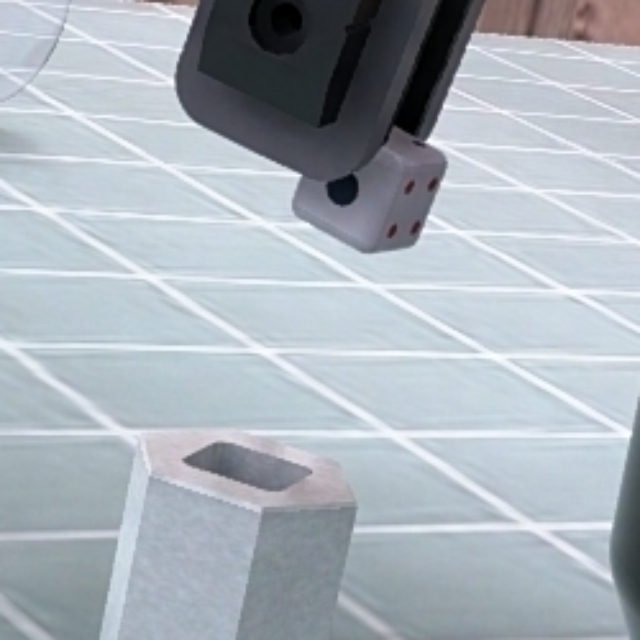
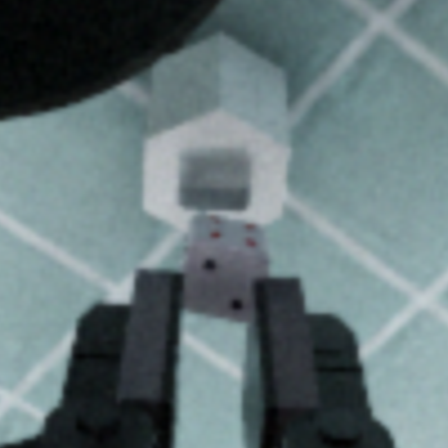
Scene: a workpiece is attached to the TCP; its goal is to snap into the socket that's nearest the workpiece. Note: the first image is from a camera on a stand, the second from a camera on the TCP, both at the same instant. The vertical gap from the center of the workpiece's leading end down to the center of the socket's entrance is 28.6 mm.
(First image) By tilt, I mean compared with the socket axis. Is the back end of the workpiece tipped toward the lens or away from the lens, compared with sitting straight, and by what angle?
Toward the lens, 3°

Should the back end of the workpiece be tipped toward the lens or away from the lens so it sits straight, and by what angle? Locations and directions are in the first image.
Away from the lens, 3°

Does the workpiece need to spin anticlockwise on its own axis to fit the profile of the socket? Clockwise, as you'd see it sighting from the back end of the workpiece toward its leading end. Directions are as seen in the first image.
Yes

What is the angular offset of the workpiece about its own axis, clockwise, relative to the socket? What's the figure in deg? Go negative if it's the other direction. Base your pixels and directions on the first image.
+10

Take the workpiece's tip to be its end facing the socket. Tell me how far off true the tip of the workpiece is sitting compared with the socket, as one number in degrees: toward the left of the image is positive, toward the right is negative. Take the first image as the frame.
9°

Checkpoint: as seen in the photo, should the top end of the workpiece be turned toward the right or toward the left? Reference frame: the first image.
left
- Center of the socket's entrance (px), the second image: [214, 179]
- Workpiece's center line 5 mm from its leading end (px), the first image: [367, 190]

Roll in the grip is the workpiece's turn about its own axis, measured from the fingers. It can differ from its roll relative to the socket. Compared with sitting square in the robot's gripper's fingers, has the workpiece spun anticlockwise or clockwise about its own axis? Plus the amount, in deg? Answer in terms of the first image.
Clockwise, 11°
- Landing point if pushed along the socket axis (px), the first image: [296, 485]
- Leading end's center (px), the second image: [222, 249]
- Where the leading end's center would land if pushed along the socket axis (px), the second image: [223, 146]

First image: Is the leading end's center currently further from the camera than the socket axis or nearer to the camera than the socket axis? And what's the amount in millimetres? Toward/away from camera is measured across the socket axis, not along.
Nearer, 3.1 mm

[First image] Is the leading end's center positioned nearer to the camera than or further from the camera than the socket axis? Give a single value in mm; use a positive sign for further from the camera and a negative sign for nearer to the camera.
-3.1
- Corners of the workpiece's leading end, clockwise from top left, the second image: [193, 205], [271, 222], [251, 291], [175, 275]

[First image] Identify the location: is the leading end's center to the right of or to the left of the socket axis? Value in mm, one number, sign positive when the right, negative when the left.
+5.7
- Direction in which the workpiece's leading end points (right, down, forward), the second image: [0.07, -0.51, 0.86]
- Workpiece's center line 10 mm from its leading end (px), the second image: [223, 281]
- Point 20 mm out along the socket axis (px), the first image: [283, 292]
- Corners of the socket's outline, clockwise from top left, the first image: [176, 461], [219, 439], [317, 470], [277, 494]
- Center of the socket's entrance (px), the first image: [247, 466]

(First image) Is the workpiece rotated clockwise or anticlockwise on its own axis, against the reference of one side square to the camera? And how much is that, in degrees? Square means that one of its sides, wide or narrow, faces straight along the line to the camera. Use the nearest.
Clockwise, 26°
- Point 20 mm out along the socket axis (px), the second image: [213, 250]
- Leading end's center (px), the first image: [350, 233]
